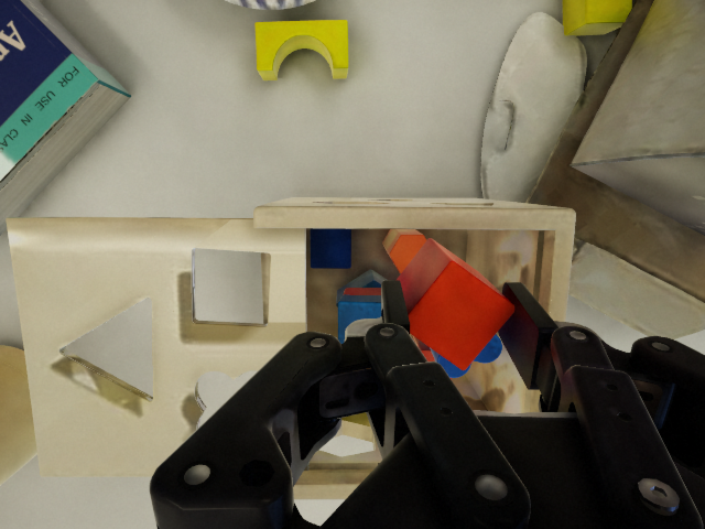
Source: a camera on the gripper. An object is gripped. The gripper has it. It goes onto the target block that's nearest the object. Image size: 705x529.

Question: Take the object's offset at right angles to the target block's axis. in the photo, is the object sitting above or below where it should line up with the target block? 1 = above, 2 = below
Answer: 2
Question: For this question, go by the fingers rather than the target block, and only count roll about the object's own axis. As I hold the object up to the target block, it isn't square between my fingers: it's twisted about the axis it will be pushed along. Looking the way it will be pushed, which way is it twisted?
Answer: Clockwise
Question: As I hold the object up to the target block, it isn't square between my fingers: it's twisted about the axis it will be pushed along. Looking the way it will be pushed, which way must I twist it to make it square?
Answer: Counterclockwise
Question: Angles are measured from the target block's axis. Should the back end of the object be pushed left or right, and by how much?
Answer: Right, 3°
